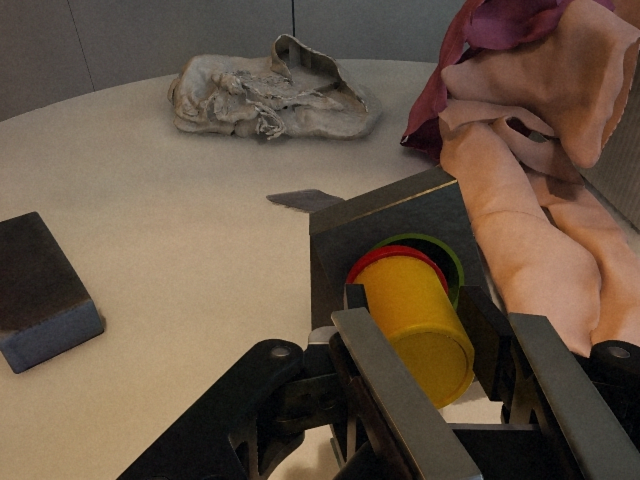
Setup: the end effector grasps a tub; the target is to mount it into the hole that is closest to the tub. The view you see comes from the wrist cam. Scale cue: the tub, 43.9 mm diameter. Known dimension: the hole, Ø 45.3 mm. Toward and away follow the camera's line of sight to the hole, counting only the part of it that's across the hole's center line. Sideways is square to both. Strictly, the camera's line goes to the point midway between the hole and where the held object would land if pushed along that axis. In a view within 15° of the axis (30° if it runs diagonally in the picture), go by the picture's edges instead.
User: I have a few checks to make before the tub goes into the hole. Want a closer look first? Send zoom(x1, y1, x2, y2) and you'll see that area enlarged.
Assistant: zoom(240, 140, 510, 410)
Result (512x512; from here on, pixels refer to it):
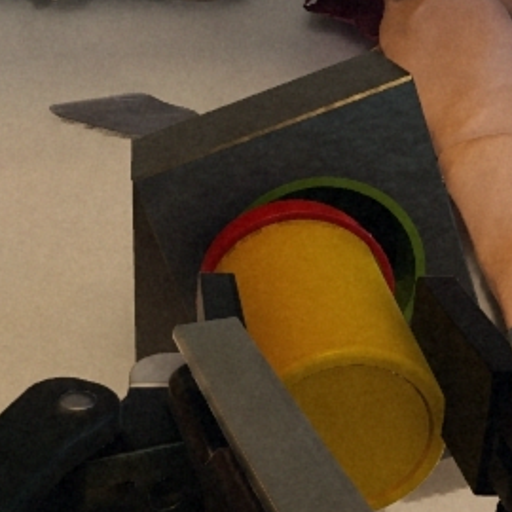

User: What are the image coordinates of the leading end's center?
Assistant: (288, 281)

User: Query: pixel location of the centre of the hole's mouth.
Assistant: (318, 278)

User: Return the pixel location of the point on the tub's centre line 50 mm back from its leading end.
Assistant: (337, 414)

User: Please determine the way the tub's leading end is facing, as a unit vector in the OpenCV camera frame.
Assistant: [-0.03, -0.38, 0.92]

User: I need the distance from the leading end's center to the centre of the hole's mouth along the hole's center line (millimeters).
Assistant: 2 mm

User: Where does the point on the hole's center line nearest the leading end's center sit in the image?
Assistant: (320, 281)

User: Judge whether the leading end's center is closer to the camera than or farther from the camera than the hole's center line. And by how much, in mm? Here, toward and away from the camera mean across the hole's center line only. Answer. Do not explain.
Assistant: closer, 3 mm

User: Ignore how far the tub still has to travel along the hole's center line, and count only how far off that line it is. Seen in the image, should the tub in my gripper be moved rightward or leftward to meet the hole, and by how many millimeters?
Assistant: Rightward, 7 mm

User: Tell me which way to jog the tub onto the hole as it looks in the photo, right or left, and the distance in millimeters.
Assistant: Right, 7 millimeters

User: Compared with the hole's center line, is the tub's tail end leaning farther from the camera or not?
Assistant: yes
